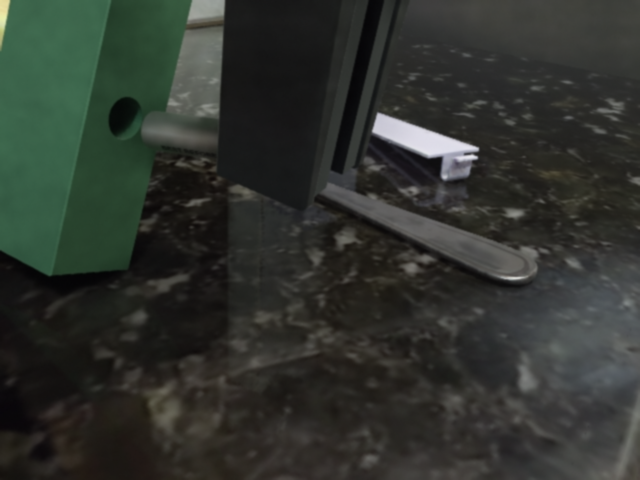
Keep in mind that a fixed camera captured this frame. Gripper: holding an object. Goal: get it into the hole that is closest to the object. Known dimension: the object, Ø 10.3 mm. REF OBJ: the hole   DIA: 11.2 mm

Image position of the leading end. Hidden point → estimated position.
(152, 130)
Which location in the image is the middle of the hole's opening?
(125, 118)
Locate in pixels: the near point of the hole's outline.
(109, 113)
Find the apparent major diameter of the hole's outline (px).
43
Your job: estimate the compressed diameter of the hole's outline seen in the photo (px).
33
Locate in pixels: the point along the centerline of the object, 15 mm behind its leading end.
(199, 136)
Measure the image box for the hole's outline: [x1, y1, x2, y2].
[108, 97, 142, 139]
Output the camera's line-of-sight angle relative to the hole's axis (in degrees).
44
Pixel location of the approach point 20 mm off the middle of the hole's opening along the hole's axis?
(182, 136)
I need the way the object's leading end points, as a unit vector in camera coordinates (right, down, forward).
[-0.91, -0.19, 0.36]
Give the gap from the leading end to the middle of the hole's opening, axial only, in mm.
5
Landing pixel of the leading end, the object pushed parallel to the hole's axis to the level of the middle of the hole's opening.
(138, 125)
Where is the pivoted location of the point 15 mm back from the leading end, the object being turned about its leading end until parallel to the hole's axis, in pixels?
(194, 143)
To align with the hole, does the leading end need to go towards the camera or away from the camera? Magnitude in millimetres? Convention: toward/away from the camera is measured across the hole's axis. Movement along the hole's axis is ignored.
5 mm towards
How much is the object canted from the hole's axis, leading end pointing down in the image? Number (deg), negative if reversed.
8
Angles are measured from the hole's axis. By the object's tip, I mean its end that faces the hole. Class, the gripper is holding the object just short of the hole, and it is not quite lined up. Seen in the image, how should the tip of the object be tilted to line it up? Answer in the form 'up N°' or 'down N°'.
up 8°
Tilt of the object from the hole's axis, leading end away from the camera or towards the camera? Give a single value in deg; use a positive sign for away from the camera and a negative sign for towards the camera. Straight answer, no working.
-5
